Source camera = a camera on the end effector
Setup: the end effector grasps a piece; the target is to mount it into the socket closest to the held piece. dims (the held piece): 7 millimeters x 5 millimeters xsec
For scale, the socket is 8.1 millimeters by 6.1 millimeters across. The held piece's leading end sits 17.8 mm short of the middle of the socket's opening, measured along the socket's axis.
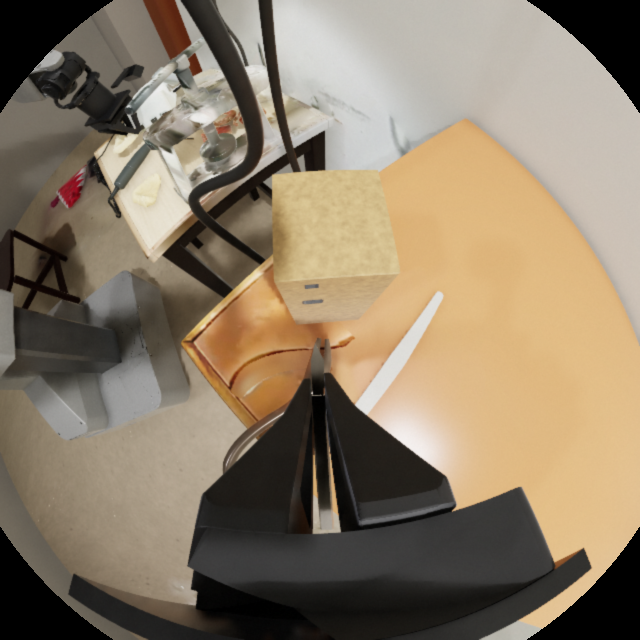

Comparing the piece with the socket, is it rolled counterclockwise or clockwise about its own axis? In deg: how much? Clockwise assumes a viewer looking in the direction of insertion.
Unclear from this view: somewhere between 14.0° clockwise and 17.0° counterclockwise. A closer look or another angle would help.

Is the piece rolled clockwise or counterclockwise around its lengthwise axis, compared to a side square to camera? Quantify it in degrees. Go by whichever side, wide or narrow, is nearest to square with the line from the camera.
Unclear from this view: somewhere between 20.0° clockwise and 11.0° counterclockwise. I'd look again from closer, or from another side.

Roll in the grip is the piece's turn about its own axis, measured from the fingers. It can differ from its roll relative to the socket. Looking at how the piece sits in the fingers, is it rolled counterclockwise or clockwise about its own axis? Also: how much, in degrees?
Can't tell exactly from this view: somewhere between 16.0° clockwise and 15.0° counterclockwise. I'd look again from closer, or from another side.

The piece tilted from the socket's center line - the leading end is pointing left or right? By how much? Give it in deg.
1.4° right

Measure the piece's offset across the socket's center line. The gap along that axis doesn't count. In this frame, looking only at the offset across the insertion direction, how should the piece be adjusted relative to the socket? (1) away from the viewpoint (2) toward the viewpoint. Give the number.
2
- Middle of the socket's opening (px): (312, 301)
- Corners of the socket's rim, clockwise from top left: (303, 301), (322, 299), (321, 302), (304, 304)
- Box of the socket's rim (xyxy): [303, 299, 322, 304]
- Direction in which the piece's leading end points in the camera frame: [-0.06, -0.99, 0.14]
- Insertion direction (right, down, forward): [-0.08, -0.98, 0.17]
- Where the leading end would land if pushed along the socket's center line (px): (312, 305)
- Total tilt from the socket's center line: 2.2°
